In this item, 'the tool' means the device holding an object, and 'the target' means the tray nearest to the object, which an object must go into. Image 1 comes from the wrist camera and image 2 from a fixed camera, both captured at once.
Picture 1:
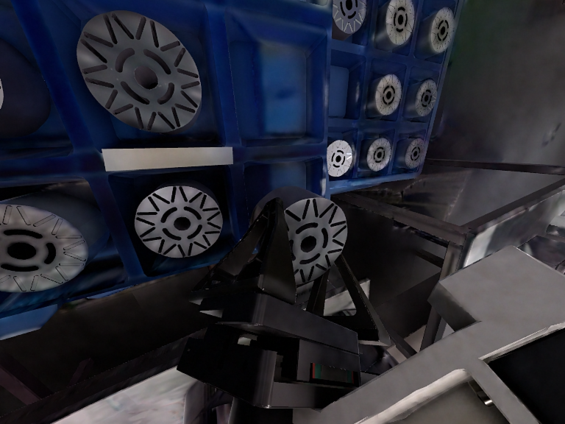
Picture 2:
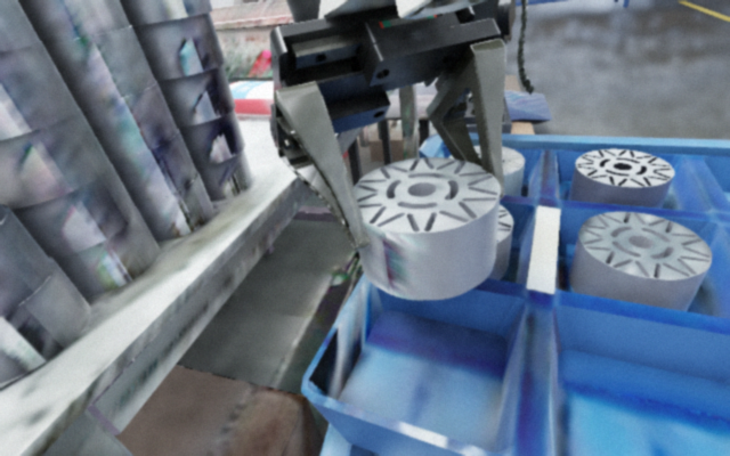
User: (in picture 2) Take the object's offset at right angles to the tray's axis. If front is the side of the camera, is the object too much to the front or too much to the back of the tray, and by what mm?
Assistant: Too much to the back, 22.4 mm.
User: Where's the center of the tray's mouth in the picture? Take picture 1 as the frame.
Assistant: (287, 203)
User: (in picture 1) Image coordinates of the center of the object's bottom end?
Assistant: (287, 223)
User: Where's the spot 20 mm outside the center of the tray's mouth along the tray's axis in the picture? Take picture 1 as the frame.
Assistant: (294, 208)
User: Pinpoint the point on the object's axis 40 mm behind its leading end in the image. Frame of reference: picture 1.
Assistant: (308, 243)
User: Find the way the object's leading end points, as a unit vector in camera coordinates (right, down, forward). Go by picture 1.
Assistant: [-0.39, -0.33, 0.86]
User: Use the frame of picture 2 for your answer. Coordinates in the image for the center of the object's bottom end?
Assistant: (426, 252)
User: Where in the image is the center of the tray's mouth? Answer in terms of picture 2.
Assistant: (423, 340)
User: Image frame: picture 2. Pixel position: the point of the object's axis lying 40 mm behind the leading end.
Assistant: (421, 190)
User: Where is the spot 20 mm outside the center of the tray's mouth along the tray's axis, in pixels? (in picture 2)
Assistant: (422, 317)
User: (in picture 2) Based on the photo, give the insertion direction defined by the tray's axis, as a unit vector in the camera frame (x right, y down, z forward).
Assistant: [0.13, 0.81, 0.57]
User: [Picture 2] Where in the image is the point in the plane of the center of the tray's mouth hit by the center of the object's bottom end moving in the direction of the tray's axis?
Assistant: (428, 311)
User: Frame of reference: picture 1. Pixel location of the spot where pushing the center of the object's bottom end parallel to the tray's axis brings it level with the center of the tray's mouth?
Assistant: (270, 208)
